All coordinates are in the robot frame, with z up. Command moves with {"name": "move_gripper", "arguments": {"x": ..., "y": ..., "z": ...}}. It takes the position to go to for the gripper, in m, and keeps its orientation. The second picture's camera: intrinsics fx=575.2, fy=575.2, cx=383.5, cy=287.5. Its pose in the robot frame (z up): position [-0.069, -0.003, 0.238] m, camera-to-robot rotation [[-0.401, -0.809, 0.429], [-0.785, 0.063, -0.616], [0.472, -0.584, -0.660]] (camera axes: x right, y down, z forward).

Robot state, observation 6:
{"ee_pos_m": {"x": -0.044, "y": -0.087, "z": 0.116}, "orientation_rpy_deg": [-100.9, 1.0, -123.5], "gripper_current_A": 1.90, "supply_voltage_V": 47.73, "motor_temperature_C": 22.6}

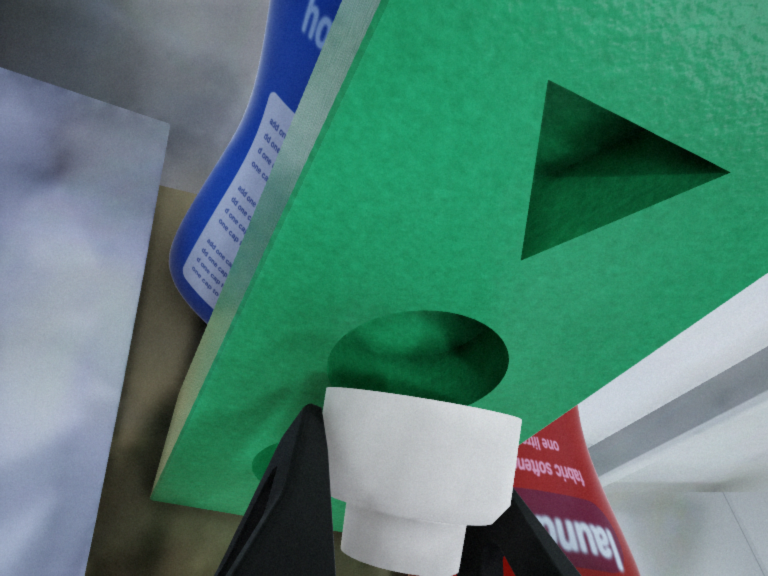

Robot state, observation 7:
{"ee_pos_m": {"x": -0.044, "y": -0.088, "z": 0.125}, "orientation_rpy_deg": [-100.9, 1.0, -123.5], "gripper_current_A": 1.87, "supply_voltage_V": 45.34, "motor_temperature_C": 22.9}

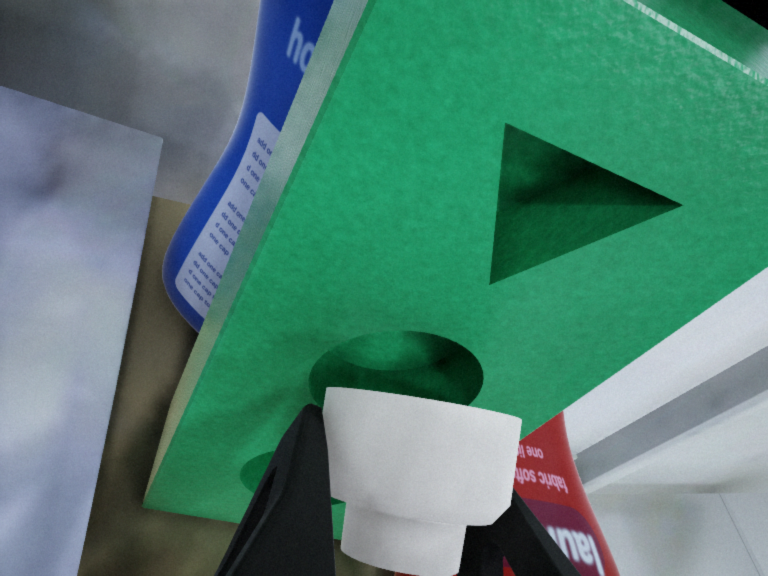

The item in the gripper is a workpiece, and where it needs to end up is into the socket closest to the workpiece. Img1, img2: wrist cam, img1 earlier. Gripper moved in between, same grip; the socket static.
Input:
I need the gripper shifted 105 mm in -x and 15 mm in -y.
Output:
{"name": "move_gripper", "arguments": {"x": -0.149, "y": -0.103, "z": 0.125}}
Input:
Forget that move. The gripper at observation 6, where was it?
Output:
{"x": -0.044, "y": -0.087, "z": 0.116}
